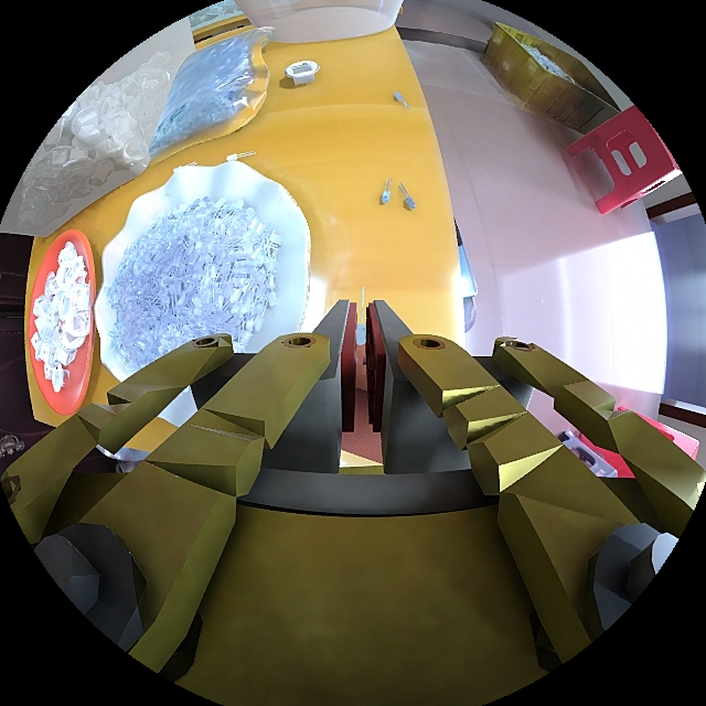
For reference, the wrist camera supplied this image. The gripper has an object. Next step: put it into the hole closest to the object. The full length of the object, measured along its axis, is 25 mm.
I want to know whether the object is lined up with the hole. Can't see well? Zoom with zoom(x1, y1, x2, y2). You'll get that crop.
zoom(290, 280, 440, 430)
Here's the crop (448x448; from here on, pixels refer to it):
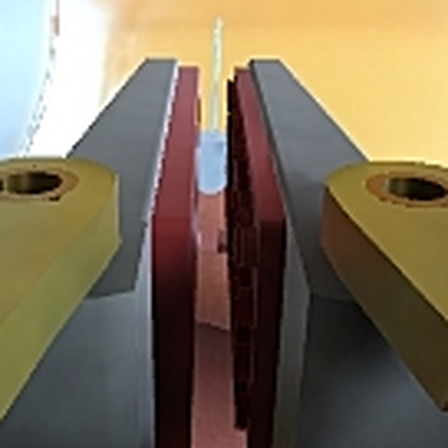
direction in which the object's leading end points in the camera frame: [-0.03, 0.92, 0.39]
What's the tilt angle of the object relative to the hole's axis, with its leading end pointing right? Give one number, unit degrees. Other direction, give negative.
1.5
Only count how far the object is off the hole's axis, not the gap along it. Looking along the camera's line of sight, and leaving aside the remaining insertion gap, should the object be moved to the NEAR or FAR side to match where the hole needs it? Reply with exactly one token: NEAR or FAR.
FAR
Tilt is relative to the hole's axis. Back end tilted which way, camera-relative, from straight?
Away from the camera.
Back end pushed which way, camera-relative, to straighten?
Toward the camera.
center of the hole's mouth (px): (219, 240)
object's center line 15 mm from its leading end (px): (214, 90)
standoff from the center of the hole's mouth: 11 mm
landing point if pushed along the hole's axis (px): (205, 259)
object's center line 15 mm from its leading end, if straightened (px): (217, 92)
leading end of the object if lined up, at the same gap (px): (224, 175)
